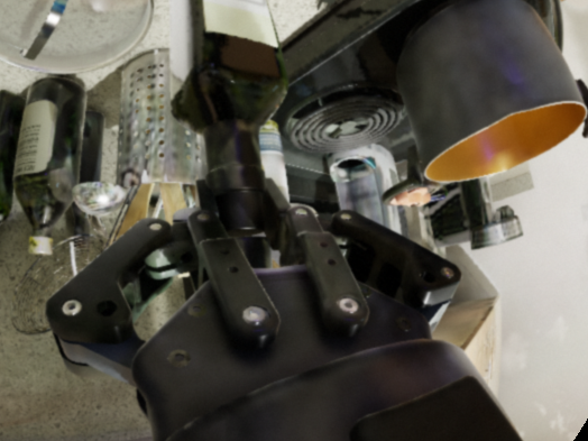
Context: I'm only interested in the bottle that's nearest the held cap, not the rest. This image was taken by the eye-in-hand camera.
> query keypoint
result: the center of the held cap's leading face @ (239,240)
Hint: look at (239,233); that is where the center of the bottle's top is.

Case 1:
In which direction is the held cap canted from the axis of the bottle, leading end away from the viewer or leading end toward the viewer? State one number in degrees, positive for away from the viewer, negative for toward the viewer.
0

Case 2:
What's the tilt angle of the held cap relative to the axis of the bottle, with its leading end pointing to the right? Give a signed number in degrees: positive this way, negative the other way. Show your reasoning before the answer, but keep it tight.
Leading end at (239,240)
10 mm back along its center line: (240,261)
If it were straight, that would be at (240,261)
The difference has a component of 0.1 px to the left
At about 2.1 px/mm, that's 0.1 / 2.1 = 0.0 mm
Its back end leans asin(0.0 / 10) = 0° that way
Answer: 0

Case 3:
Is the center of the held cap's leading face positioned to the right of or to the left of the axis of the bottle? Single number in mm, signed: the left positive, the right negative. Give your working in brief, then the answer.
Leading end at (239,240), bottle at (239,233)
Gap along the axis ≈ 3.3 mm
Pushed straight on, it lands at (239,234)
Its miss has a component of 0.4 px to the left
Scale that way ≈ 2.08 px/mm
Offset = 0.4 / 2.08 = 0.2 mm
Answer: 0.2
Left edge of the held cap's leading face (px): (208,242)
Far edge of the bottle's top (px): (239,237)
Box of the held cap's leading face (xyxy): [208, 235, 270, 244]
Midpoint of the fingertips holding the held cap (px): (232,194)
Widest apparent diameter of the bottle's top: 51 px
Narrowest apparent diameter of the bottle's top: 8 px
